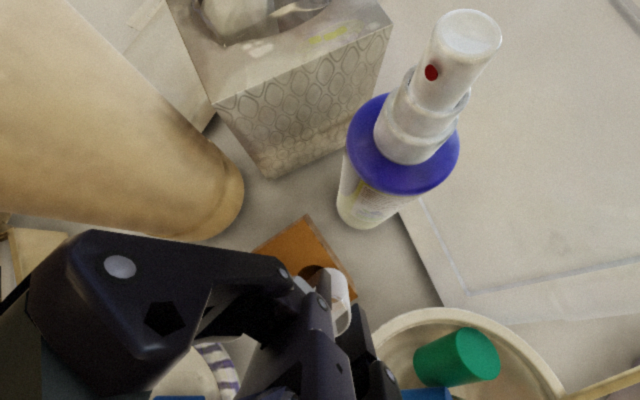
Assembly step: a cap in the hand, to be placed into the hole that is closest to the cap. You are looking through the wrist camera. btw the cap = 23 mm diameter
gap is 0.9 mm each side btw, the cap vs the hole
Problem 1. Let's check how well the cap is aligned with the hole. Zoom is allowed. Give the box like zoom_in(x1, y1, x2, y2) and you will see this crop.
zoom_in(270, 240, 380, 350)
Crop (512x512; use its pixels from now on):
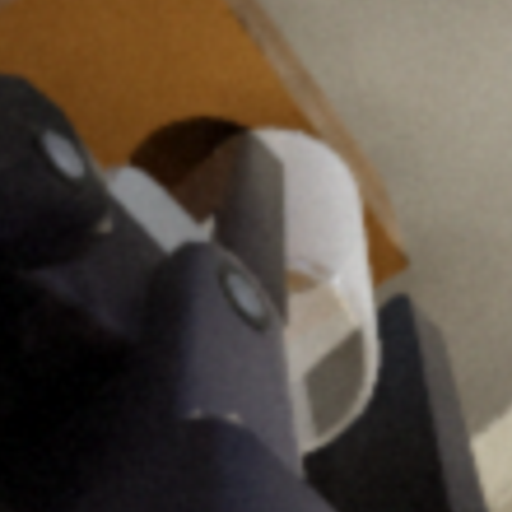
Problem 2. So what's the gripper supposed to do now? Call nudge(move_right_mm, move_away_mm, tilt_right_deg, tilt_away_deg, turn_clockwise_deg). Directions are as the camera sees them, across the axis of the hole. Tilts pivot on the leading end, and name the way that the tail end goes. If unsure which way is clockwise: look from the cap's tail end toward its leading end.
nudge(-9.4, 0.1, 2, 1, 0)
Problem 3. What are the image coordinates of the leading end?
(274, 212)
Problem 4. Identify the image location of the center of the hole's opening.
(205, 205)
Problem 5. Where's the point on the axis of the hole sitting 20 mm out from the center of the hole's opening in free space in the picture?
(199, 276)
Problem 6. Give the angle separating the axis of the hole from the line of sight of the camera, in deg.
24
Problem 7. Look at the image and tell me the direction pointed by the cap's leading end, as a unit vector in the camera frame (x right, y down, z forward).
[0.04, -0.05, 1.00]
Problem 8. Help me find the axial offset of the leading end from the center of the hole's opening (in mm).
2.2
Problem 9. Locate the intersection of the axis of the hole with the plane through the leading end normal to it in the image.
(204, 212)
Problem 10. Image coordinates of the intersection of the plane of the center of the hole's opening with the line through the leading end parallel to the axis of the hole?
(274, 205)
